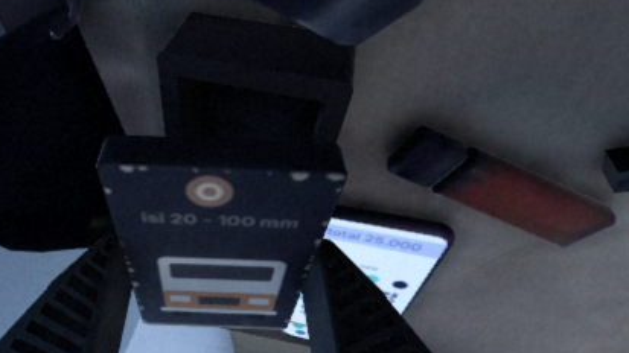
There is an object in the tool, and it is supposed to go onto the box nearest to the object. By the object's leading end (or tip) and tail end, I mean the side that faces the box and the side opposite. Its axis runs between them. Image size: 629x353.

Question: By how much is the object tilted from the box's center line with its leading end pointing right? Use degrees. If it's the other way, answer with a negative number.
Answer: -14
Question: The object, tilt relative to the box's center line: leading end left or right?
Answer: left
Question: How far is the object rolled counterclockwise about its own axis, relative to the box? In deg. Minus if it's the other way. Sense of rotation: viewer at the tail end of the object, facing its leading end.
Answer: 0
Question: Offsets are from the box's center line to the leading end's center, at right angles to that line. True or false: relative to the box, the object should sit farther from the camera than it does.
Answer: False
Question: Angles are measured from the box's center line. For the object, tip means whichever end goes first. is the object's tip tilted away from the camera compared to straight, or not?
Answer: yes
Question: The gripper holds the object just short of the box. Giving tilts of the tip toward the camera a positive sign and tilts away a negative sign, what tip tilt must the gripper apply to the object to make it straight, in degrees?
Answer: +3°
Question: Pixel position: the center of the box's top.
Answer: (241, 176)
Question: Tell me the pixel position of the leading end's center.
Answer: (218, 244)
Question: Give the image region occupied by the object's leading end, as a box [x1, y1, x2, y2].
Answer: [102, 134, 344, 308]
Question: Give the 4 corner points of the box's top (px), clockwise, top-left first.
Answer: (154, 48), (357, 83), (297, 259), (174, 228)
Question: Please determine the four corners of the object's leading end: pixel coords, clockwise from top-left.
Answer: (102, 134), (344, 143), (285, 308), (146, 303)
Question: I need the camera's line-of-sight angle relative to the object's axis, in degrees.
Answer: 57°
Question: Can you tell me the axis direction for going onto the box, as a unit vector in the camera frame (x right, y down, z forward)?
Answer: [0.27, -0.71, 0.65]
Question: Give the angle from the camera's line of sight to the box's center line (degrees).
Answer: 48°
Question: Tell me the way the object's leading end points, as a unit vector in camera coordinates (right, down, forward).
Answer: [0.03, -0.73, 0.68]
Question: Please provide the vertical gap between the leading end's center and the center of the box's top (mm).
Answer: 30 mm
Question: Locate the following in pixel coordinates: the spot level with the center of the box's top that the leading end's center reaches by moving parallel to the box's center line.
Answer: (239, 180)
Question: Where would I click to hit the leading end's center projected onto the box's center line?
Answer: (219, 240)
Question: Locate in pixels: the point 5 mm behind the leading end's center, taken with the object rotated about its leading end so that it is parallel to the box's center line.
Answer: (214, 257)
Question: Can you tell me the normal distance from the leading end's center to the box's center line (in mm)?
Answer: 3 mm
